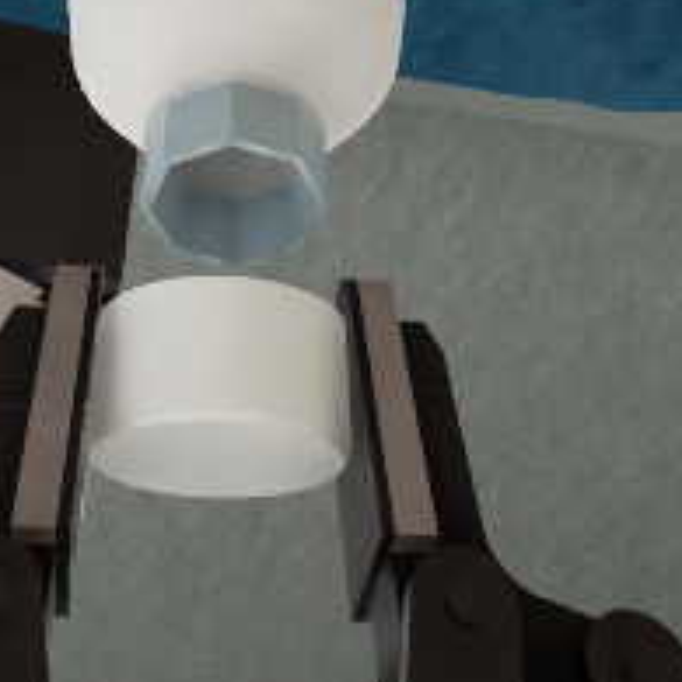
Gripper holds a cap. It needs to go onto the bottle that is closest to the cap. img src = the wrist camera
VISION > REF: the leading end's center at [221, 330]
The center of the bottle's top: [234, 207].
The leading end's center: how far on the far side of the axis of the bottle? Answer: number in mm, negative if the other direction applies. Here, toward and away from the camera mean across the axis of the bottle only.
2.4
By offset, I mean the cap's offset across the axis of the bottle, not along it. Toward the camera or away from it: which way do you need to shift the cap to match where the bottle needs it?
Toward
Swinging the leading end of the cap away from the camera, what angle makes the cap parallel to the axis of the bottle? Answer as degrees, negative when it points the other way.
14
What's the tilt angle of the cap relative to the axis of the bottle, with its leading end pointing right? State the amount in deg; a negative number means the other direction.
1
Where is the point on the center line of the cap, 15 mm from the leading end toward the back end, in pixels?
[218, 442]
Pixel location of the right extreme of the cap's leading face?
[345, 333]
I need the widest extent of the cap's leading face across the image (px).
248 px
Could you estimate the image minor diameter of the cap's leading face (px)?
99 px
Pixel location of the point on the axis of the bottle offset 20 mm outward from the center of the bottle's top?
[233, 314]
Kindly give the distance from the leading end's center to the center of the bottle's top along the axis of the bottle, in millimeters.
20.9 mm
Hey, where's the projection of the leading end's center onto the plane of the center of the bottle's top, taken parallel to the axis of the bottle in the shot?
[224, 217]
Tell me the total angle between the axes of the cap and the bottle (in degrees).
14°
